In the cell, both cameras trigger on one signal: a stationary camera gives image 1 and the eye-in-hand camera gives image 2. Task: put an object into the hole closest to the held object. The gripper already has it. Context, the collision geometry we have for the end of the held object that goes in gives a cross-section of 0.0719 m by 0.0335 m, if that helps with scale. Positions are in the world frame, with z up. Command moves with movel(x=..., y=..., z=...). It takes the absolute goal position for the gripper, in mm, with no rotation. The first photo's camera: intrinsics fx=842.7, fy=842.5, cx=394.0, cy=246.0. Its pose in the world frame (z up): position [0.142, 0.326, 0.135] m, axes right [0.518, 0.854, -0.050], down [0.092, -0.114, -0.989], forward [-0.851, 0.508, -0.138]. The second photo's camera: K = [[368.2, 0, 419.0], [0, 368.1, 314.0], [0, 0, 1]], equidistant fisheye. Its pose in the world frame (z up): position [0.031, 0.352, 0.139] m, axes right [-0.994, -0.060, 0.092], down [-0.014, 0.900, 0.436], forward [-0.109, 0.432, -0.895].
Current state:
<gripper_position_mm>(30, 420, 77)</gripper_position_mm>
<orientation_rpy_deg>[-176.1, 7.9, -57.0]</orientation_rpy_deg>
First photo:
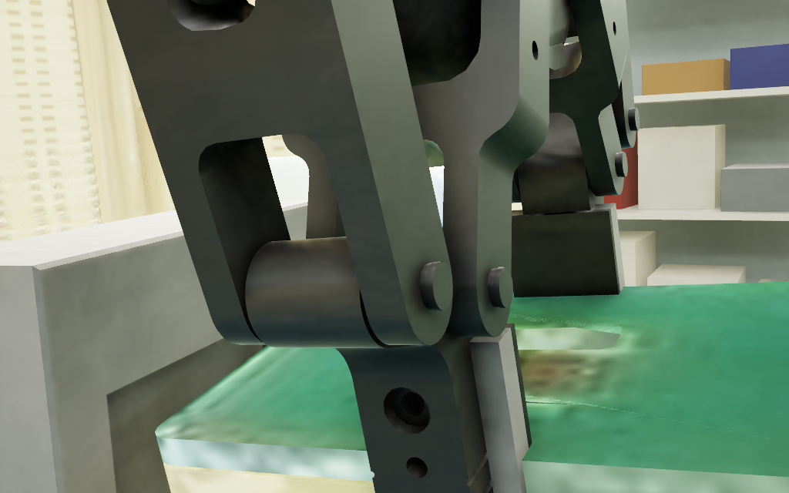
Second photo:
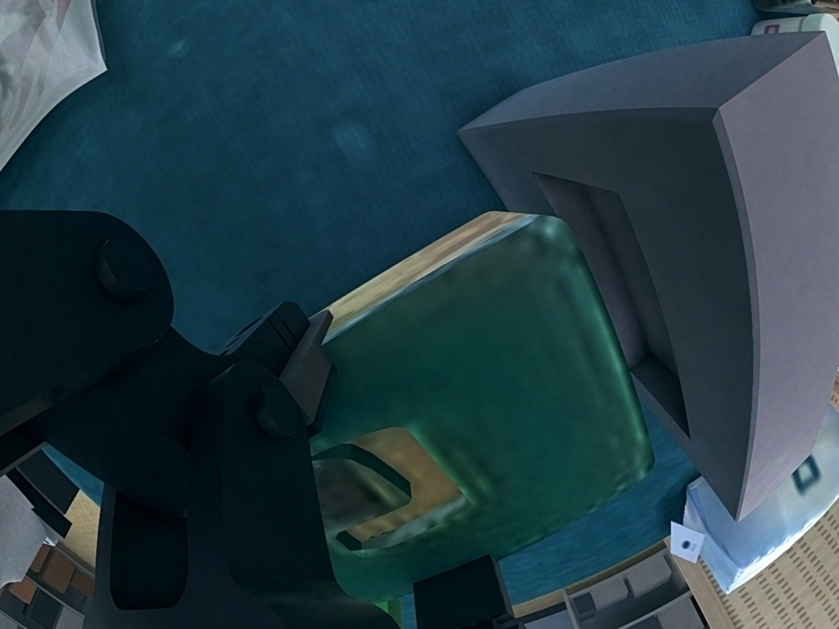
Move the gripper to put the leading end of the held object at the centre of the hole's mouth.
movel(x=21, y=413, z=77)
